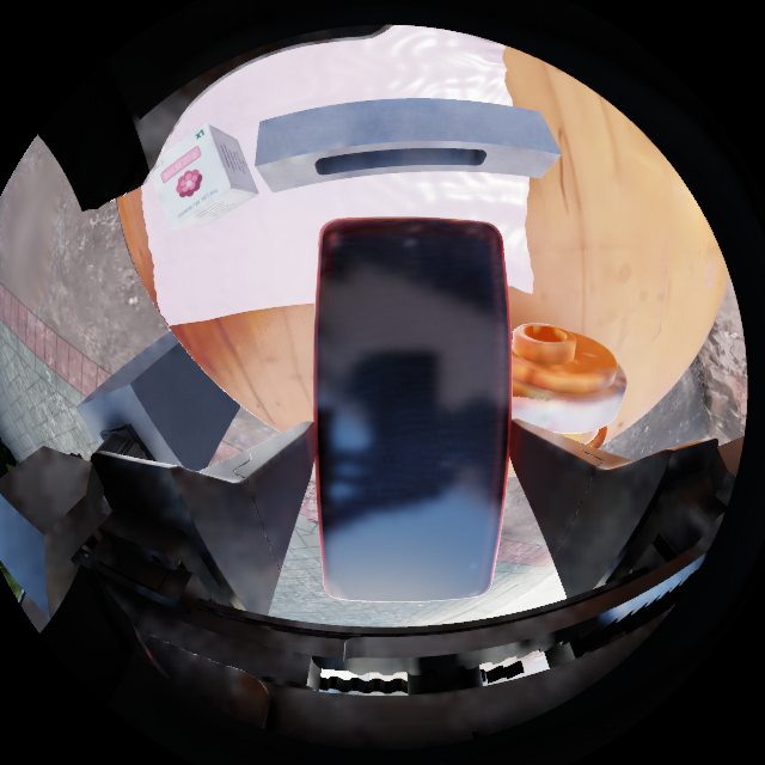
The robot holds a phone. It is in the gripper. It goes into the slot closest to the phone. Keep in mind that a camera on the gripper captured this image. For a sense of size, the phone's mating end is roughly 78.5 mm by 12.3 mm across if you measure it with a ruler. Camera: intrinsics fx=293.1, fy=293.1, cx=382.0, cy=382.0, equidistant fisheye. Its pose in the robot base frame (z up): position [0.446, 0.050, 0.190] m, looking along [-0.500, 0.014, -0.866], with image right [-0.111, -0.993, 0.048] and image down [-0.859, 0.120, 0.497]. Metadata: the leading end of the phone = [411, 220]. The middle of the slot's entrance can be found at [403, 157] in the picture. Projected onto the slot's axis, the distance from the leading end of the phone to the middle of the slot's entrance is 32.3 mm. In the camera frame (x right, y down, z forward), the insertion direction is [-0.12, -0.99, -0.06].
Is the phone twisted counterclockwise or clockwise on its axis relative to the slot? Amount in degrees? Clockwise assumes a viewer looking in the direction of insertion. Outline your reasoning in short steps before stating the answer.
Across its leading end, its midline runs from [330, 222] to [491, 225]
Matched to the slot, that would run from [329, 221] to [490, 226]
So it's rolled about 2° counterclockwise
Answer: 2 degrees counterclockwise
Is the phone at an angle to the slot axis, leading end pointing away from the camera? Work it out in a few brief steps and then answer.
If it were straight, the phone would be seen about 62° from end-on
It's seen about 58° from end-on
Its back end leans 62 - 58 = 4° toward the camera, so its leading end points away from the camera
Answer: yes
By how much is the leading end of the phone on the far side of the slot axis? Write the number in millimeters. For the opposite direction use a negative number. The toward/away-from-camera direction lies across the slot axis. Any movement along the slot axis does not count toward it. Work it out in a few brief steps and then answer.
Leading end at [411, 220], slot at [403, 157]
Gap along the axis ≈ 32.3 mm
Pushed straight in, it lands at [401, 164]
Its miss has a component of 6.3 px away from the camera
Scale that way ≈ 1.26 px/mm
Offset = 6.3 / 1.26 = 5.0 mm
Answer: 5.0
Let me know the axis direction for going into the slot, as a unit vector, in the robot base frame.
[0.89, 0.00, -0.45]
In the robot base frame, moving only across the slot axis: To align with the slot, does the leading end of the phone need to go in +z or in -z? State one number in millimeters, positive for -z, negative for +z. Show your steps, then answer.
Move right ≈ 1.5 mm, along [0.08, -0.99, 0.15]
Move away from the camera ≈ -5.0 mm, along [-0.44, -0.17, -0.88]
z: 1.5 × 0.15 + -5.0 × -0.88 = 4.6 mm
Answer: -4.6
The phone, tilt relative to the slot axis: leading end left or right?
right
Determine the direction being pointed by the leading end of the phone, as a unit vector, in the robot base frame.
[0.86, -0.13, -0.50]
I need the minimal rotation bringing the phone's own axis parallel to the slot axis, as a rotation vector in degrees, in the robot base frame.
[3, -3, 6]
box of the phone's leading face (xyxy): [329, 213, 492, 229]
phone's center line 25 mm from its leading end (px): [413, 271]
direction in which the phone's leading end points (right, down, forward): [0.00, -1.00, 0.00]
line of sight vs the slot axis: 50 degrees
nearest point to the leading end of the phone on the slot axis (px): [414, 214]
